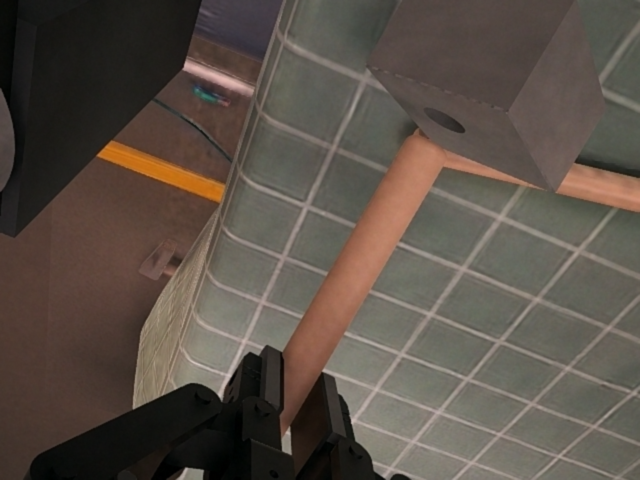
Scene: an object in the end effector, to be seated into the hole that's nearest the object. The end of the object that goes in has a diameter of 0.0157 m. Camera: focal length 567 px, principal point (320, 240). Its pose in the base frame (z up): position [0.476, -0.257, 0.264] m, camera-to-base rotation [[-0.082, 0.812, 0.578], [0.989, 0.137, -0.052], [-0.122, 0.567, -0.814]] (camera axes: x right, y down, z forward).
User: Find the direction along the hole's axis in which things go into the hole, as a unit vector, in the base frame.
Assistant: [-0.76, 0.39, -0.53]
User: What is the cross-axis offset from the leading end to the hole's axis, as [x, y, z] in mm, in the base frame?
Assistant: [4.2, 0.4, -5.8]
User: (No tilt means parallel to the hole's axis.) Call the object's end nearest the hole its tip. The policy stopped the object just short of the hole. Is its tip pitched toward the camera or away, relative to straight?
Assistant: Its tip is pitched toward the camera.
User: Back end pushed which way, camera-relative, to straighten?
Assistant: Toward the camera.
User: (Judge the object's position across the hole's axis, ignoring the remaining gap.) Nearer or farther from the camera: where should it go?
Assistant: farther
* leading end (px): (430, 142)
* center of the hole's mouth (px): (444, 120)
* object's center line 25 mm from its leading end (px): (393, 205)
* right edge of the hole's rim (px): (465, 132)
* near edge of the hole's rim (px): (447, 114)
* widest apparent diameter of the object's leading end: 42 px
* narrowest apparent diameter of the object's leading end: 6 px
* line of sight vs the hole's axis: 75°
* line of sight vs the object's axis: 82°
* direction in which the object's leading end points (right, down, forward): [0.49, -0.86, -0.11]
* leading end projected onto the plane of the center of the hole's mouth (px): (446, 115)
